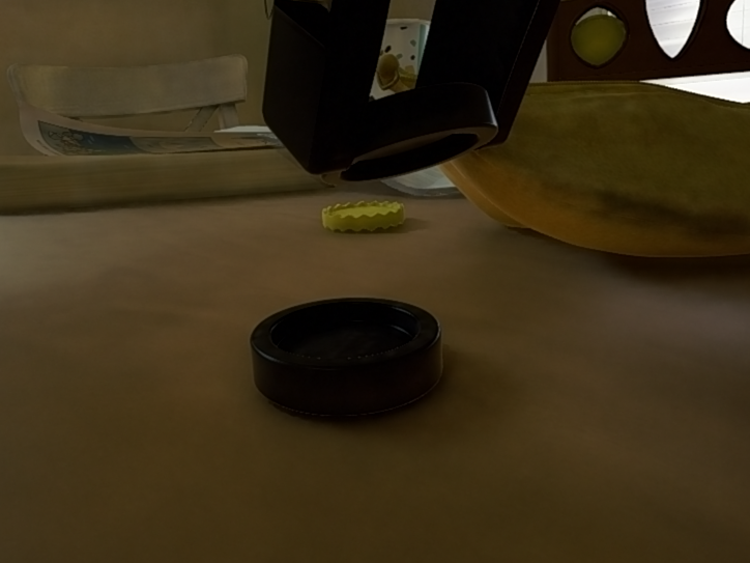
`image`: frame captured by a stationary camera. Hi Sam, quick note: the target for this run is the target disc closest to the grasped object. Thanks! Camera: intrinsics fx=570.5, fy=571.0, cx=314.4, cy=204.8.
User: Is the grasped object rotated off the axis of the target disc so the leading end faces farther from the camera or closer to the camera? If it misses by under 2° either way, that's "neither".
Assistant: Closer
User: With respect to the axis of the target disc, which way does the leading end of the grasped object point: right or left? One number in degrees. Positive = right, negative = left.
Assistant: 11
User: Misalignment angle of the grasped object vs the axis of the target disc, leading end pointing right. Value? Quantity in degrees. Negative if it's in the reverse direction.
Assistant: 11
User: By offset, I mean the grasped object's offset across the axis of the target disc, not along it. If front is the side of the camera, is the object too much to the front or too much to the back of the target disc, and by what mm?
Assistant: Too much to the back, 10.8 mm.
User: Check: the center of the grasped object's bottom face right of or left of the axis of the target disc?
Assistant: Right
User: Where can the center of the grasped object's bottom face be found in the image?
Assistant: [408, 159]
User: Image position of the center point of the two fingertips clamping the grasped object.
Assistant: [386, 135]
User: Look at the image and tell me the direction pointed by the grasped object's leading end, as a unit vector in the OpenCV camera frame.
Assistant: [0.24, 0.96, -0.15]
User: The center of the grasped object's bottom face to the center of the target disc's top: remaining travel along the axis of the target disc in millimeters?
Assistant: 26.1 mm
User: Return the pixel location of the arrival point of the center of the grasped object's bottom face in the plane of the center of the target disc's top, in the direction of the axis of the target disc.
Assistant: [415, 302]
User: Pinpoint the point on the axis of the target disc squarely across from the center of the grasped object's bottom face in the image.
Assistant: [333, 170]
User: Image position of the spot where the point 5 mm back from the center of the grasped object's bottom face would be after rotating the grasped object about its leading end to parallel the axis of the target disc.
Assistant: [407, 130]
